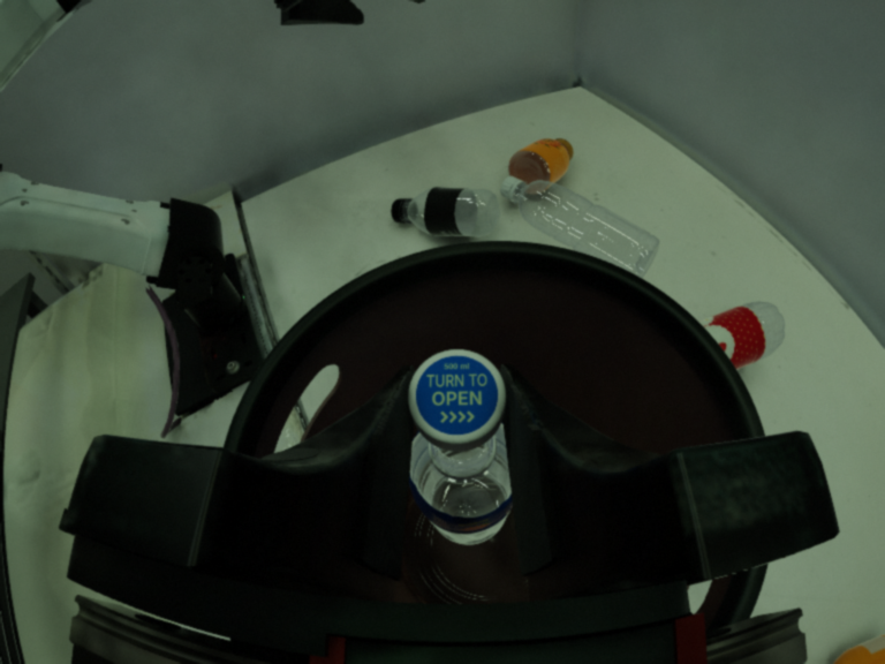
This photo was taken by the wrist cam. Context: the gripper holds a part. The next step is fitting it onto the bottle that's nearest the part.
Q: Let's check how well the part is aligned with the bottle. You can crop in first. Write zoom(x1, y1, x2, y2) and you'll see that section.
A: zoom(340, 350, 540, 550)
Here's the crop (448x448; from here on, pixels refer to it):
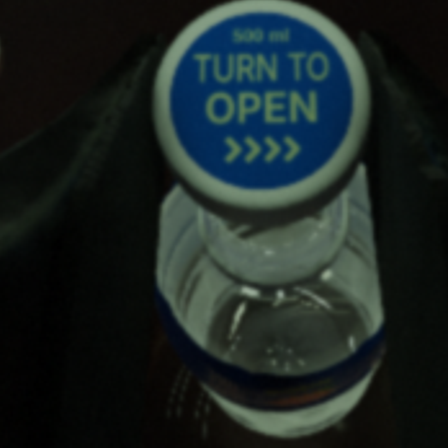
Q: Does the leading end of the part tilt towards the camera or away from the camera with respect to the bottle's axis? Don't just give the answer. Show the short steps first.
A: If it were straight, the part would be seen about 23° from end-on
It's seen about 13° from end-on
Its top leans 23 - 13 = 10° towards the camera, so its leading end points away from the camera
So: away
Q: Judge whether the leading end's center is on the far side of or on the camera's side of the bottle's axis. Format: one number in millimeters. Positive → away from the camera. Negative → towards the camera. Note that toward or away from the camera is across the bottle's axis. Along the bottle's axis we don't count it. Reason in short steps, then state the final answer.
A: Leading end at (263, 124), bottle at (270, 188)
Gap along the axis ≈ 35.7 mm
Pushed straight on, it lands at (273, 200)
Its miss has a component of 11.9 px towards the camera
Scale that way ≈ 5.13 px/mm
Offset = 11.9 / 5.13 = 2.3 mm
So: -2.3
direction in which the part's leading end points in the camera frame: [0.06, 0.39, 0.92]
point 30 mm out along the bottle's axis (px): (262, 125)
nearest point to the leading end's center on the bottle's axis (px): (260, 110)
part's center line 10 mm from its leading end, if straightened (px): (260, 96)
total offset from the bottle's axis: 2.3 mm
